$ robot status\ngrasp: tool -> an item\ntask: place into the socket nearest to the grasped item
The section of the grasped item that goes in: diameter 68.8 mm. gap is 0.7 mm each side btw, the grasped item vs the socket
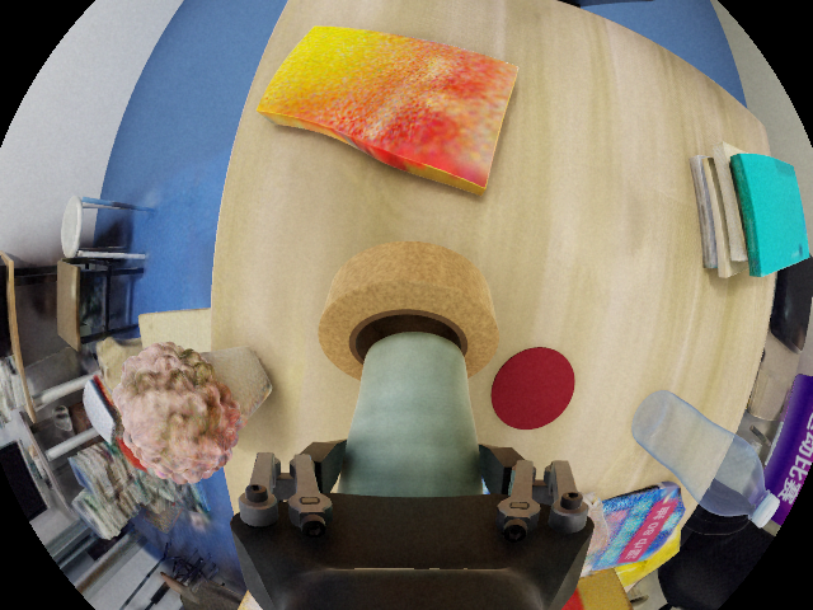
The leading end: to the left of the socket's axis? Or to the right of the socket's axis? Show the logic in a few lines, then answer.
Leading end at (414, 358), socket at (408, 349)
Gap along the axis ≈ 2.5 mm
Pushed straight in, it lands at (414, 355)
Its miss has a component of 7.1 px to the right
Scale that way ≈ 1.49 px/mm
Offset = 7.1 / 1.49 = 4.8 mm
Answer: right
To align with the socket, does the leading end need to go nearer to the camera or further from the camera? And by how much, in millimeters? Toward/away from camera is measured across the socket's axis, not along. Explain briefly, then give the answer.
Leading end at (414, 358), socket at (408, 349)
Gap along the axis ≈ 2.5 mm
Pushed straight in, it lands at (414, 355)
Its miss has a component of 5.9 px further from the camera
Scale that way ≈ 0.85 px/mm
Offset = 5.9 / 0.85 = 6.9 mm
Answer: nearer, 6.9 mm
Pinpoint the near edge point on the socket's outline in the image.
(408, 313)
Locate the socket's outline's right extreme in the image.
(460, 350)
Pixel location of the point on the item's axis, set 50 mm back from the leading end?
(413, 428)
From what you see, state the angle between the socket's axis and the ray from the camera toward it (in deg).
55°
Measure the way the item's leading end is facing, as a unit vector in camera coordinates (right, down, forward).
[0.04, -0.73, 0.69]
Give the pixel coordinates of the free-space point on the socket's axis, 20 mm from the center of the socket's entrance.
(406, 375)
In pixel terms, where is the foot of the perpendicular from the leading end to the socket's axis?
(407, 352)
